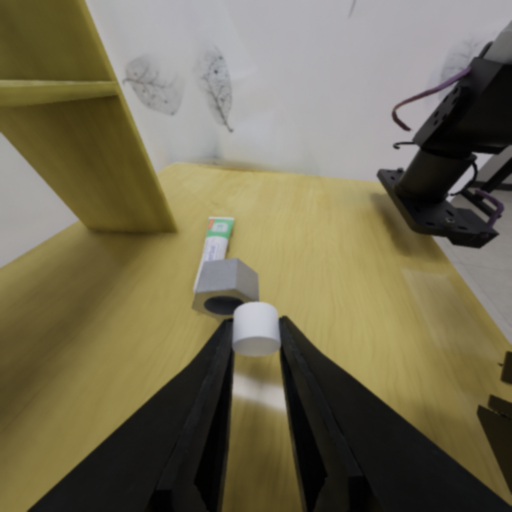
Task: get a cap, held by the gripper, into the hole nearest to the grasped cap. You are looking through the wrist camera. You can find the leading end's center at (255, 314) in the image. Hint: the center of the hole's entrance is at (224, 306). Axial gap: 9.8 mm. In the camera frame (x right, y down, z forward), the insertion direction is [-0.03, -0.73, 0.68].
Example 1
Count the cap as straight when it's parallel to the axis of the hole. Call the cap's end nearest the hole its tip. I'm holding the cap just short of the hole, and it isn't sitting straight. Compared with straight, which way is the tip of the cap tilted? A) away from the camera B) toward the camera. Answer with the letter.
A
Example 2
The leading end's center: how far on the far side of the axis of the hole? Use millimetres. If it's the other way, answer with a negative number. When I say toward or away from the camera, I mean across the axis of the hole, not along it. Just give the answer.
-10
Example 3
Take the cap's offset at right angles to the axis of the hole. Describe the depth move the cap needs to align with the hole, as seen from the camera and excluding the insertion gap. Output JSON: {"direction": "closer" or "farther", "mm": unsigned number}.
{"direction": "farther", "mm": 10}
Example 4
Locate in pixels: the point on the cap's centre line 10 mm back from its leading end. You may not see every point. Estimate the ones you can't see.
(256, 331)
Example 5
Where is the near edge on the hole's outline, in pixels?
(223, 295)
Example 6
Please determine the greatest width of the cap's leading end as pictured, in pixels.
44
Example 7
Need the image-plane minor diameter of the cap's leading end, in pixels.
24
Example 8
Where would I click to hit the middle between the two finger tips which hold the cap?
(255, 326)
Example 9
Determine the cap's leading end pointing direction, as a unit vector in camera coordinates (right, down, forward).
[-0.02, -0.65, 0.76]
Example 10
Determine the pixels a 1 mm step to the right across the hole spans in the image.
1.5
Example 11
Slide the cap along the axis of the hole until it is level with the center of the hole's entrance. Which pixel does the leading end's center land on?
(255, 299)
